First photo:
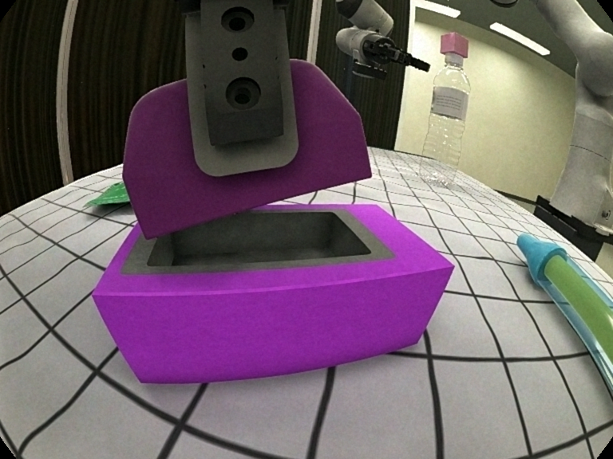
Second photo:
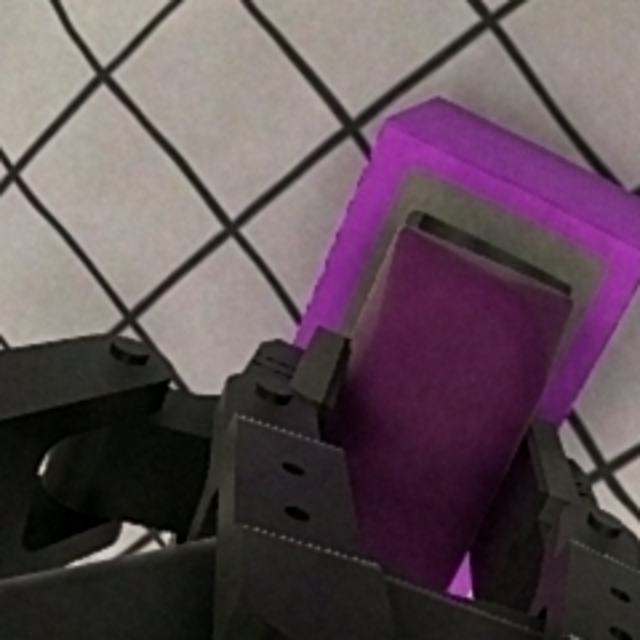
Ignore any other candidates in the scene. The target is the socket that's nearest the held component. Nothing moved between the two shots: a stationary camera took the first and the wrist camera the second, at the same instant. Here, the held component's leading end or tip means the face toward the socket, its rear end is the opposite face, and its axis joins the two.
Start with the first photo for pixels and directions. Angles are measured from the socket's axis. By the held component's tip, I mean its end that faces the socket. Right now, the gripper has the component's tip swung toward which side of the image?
Right

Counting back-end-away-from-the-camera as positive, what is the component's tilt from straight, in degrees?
10 degrees

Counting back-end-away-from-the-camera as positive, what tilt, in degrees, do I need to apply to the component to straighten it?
-10 degrees

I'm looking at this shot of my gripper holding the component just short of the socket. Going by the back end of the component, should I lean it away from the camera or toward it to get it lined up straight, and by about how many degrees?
Toward the camera, 10°

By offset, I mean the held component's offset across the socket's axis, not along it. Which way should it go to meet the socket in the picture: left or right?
Right

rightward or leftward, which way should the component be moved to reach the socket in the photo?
rightward
